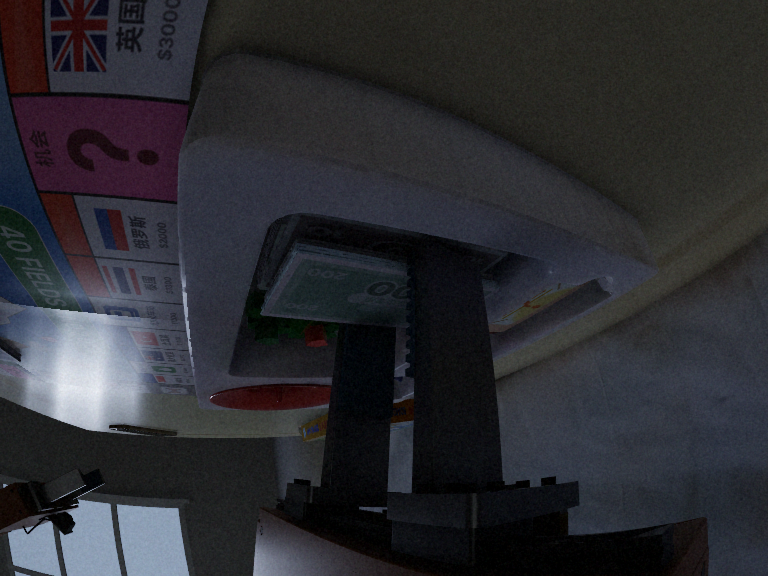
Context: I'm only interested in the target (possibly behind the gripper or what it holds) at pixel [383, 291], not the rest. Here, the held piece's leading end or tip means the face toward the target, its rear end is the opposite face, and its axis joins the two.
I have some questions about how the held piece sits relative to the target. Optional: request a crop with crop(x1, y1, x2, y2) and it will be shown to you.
crop(190, 0, 620, 430)
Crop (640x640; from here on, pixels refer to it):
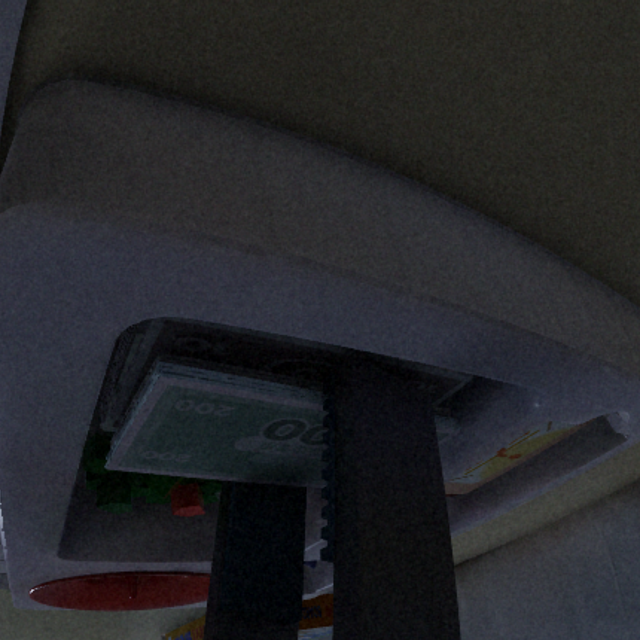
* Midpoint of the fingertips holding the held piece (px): (316, 437)
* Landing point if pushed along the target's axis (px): (288, 427)
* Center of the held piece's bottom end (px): (290, 437)
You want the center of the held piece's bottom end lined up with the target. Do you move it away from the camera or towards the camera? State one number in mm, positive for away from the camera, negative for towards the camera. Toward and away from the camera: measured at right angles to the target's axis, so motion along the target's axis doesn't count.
3.4
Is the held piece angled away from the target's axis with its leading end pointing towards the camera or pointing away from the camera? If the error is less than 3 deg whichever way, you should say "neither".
neither
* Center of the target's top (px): (288, 433)
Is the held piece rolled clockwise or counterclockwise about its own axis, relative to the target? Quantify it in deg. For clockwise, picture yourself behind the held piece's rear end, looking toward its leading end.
Clockwise, 0.9 deg
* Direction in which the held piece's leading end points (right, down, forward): [-0.16, -0.88, 0.46]
